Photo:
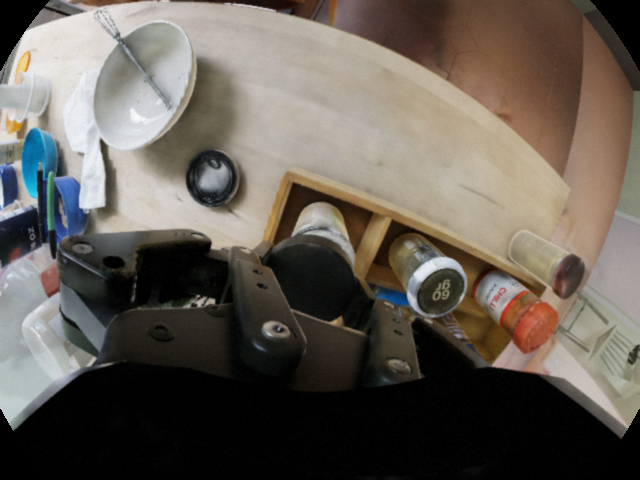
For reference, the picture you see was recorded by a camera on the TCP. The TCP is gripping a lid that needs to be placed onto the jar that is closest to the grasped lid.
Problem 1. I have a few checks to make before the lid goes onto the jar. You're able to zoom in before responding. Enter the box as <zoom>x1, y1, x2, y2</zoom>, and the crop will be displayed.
<zoom>220, 180, 380, 340</zoom>
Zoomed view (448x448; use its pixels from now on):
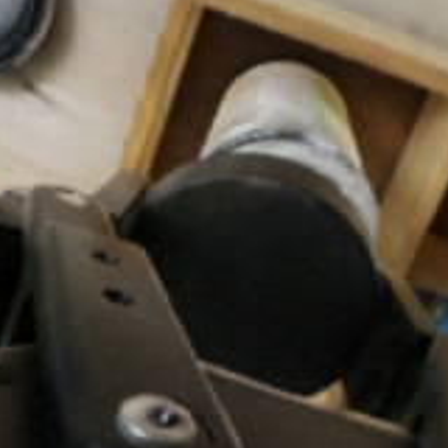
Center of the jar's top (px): [276, 246]
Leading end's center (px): [247, 273]
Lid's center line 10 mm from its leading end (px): [244, 299]
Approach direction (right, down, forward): [0.01, -0.33, 0.94]
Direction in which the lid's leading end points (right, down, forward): [0.02, -0.34, 0.94]
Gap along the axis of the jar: 22.2 mm
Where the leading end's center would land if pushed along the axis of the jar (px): [253, 227]
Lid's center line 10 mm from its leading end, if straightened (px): [244, 298]
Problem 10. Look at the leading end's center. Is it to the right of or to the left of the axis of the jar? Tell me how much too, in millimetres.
Left, 5.6 mm
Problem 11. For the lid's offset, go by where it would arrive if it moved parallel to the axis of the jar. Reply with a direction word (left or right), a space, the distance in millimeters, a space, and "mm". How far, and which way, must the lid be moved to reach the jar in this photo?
right 5.6 mm
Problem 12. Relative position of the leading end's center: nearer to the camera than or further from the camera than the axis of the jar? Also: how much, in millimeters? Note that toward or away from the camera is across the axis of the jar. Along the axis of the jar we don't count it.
Nearer, 4.3 mm
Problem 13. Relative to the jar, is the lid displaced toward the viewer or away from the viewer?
Toward the viewer
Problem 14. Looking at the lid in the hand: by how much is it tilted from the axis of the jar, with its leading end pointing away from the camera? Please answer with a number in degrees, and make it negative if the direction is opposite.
-1
